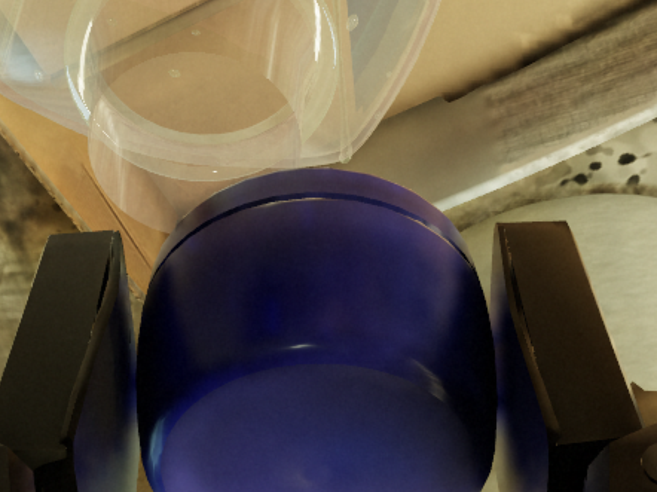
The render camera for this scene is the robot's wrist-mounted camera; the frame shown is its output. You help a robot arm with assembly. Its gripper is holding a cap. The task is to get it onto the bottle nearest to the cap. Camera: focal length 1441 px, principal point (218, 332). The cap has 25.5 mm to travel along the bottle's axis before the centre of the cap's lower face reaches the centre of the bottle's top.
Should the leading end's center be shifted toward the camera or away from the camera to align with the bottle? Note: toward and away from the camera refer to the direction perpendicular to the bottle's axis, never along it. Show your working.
Leading end at (312, 290), bottle at (194, 149)
Gap along the axis ≈ 25.5 mm
Pushed straight on, it lands at (307, 143)
Its miss has a component of 8.3 px toward the camera
Scale that way ≈ 8.1 px/mm
Offset = 8.3 / 8.1 = 1.0 mm
Answer: Away
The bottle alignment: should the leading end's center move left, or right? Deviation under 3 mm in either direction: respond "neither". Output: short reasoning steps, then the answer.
Leading end at (312, 290), bottle at (194, 149)
Gap along the axis ≈ 25.5 mm
Pushed straight on, it lands at (307, 143)
Its miss has a component of 113.3 px right
Scale that way ≈ 9.44 px/mm
Offset = 113.3 / 9.44 = 12.0 mm
Answer: Left
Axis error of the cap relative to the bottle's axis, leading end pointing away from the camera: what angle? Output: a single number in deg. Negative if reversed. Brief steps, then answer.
Leading end at (312, 290)
20 mm back along its center line: (316, 456)
If it were straight, that would be at (316, 440)
The difference has a component of 17.3 px away from the camera
At about 8.92 px/mm, that's 17.3 / 8.92 = 1.9 mm
Its tail end leans asin(1.9 / 20) = 5° that way, so its leading end points toward the camera
Answer: -5
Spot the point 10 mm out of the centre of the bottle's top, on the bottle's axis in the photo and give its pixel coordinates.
(189, 201)
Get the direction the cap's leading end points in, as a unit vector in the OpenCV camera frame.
[0.03, -0.70, 0.71]
